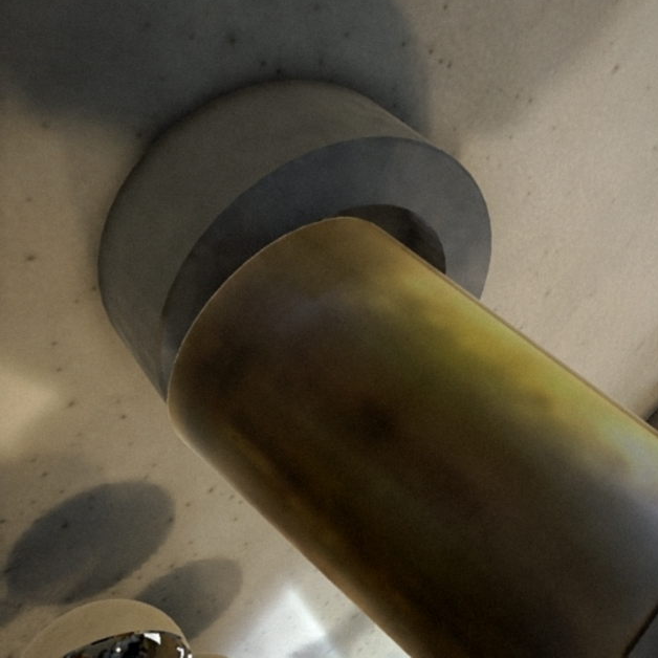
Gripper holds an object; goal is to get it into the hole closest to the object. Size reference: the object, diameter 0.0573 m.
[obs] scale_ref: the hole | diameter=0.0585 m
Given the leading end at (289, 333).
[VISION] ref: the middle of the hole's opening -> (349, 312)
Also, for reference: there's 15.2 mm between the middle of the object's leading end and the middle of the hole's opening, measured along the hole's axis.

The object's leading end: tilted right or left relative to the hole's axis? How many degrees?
left, 6 degrees
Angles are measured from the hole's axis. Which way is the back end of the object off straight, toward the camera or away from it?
Away from the camera, by 13°.
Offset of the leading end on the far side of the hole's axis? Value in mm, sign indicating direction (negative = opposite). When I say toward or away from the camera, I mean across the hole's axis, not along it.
-23.8
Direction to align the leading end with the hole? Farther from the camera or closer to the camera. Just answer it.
farther
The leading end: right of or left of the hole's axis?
left
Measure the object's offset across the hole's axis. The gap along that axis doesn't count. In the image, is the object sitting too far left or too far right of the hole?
Left
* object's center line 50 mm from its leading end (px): (471, 484)
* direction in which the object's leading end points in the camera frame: [-0.77, -0.56, 0.30]
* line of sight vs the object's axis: 59 degrees
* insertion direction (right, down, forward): [-0.66, -0.54, 0.53]
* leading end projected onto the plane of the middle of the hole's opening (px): (254, 295)
